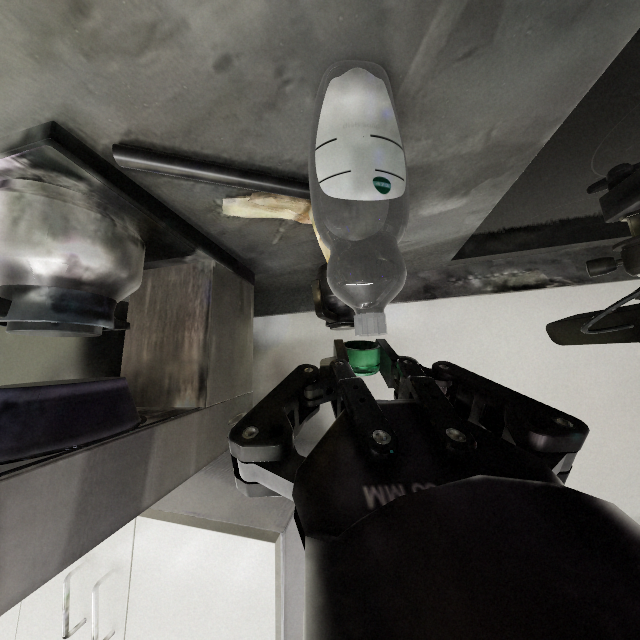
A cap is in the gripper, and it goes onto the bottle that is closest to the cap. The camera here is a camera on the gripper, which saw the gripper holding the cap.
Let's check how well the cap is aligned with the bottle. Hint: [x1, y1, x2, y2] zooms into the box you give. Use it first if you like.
[300, 300, 410, 410]
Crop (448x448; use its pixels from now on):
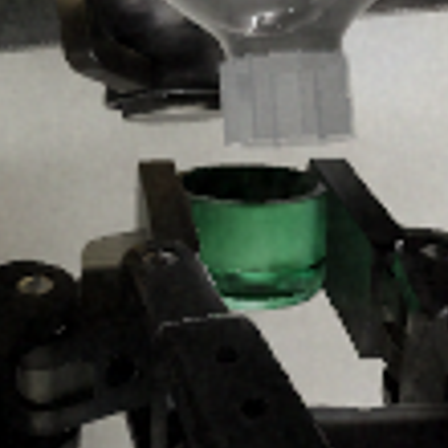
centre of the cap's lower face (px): (246, 181)
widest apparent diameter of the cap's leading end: 161 px
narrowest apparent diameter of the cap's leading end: 41 px
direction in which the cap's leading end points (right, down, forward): [-0.03, -0.99, -0.14]
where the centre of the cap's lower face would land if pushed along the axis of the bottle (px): (243, 146)
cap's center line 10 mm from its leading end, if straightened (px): (250, 234)
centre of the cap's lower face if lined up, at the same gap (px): (293, 179)

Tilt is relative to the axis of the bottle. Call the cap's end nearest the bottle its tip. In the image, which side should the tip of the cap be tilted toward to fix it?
Left

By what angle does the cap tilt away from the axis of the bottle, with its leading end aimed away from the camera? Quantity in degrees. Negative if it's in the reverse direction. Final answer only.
-17

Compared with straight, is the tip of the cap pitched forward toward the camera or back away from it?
The tip is pitched forward toward the camera.
